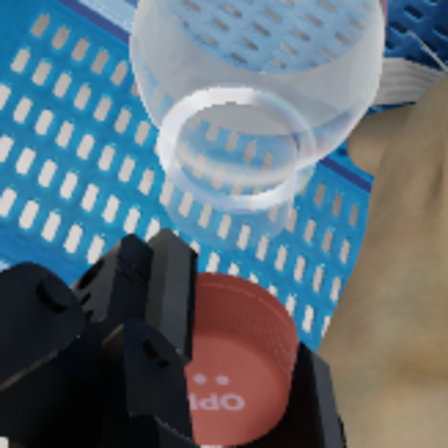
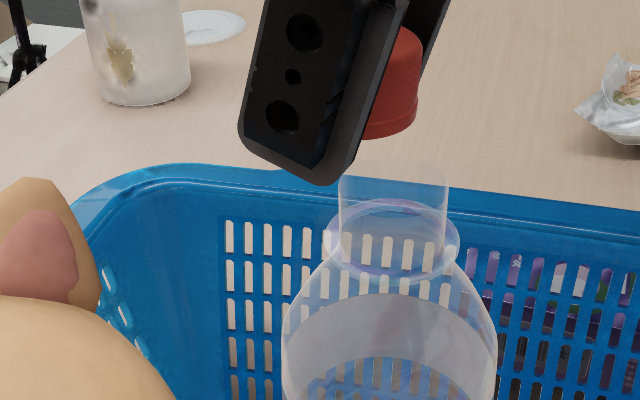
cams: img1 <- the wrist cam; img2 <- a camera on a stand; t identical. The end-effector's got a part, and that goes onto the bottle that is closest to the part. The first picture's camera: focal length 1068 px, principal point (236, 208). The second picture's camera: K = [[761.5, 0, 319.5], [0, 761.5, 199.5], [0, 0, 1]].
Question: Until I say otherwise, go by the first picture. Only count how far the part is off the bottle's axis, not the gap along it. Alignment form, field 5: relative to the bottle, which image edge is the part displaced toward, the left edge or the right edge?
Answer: Right edge
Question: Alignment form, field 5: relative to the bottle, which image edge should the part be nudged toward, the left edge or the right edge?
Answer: Left edge
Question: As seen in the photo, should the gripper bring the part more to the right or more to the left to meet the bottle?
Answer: It should bring it more to the left.
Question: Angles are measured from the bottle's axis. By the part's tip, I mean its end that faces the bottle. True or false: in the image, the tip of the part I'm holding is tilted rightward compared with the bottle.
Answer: True
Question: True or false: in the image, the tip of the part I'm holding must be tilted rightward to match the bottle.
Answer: False
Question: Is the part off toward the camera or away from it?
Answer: away
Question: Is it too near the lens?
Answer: No
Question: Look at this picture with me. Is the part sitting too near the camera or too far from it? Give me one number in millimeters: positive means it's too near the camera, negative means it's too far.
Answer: -11.5 mm
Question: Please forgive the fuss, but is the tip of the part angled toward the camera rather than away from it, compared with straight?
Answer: No
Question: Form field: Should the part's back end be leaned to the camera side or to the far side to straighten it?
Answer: The back end should be leaned 5° to the far side.
